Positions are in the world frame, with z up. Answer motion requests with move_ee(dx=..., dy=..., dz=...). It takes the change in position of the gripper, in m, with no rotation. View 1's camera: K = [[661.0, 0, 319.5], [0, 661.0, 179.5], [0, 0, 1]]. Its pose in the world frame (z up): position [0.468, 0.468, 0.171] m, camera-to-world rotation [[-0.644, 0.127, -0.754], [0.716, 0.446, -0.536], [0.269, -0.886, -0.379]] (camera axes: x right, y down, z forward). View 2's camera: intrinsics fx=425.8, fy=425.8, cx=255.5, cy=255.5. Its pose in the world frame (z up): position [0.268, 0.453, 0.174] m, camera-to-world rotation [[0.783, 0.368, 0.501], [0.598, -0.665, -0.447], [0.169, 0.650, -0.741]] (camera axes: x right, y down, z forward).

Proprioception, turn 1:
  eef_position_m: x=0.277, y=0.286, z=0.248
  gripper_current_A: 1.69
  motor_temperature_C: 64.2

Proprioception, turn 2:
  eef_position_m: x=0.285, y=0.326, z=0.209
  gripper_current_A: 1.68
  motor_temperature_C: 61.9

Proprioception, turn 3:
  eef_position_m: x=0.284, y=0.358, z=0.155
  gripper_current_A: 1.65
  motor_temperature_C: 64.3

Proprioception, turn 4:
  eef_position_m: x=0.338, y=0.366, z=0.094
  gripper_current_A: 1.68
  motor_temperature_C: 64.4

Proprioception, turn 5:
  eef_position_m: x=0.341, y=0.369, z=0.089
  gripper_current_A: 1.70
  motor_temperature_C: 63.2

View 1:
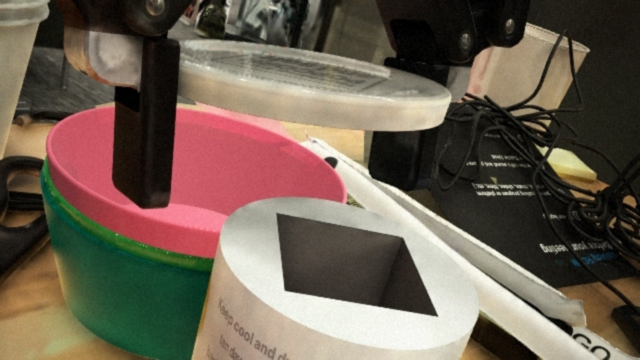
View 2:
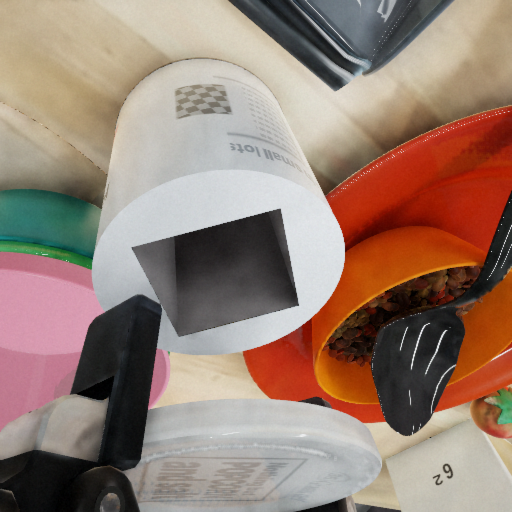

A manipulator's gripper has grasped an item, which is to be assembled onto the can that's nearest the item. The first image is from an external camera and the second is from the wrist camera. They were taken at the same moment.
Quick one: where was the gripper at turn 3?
x=0.284, y=0.358, z=0.155

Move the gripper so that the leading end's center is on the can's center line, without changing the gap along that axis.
move_ee(dx=-0.012, dy=0.025, dz=0.000)
